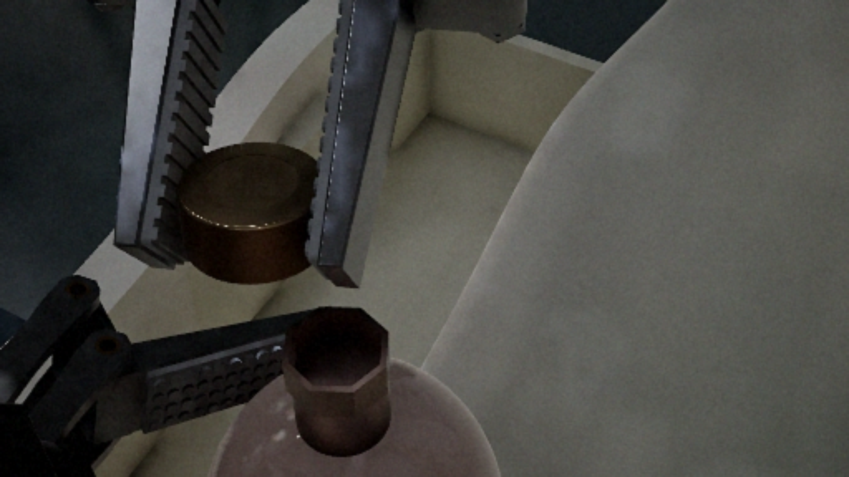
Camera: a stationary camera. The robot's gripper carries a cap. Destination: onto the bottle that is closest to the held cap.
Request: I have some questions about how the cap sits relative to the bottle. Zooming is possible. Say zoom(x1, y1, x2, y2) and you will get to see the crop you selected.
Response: zoom(140, 97, 520, 477)
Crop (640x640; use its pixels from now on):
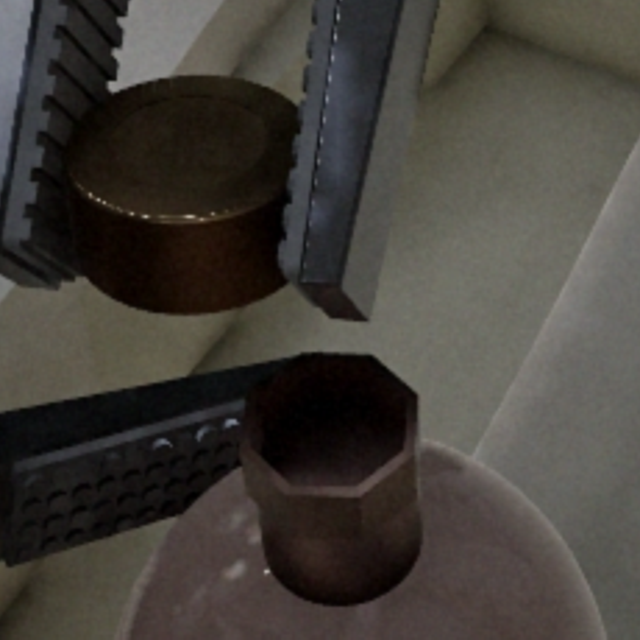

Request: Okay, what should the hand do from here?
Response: Tilt the cap's rear end 3° left and 10° to the near side, pivoting on its lower end. Move the cap 12.7 mm right and 11.1 mm to the near side. Then slide it straight on.
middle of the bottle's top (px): [328, 422]
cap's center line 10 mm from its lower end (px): [191, 172]
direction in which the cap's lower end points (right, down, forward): [-0.02, 0.78, 0.62]
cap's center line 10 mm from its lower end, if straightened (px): [187, 182]
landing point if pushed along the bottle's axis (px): [220, 369]
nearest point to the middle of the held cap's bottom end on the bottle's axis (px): [314, 293]
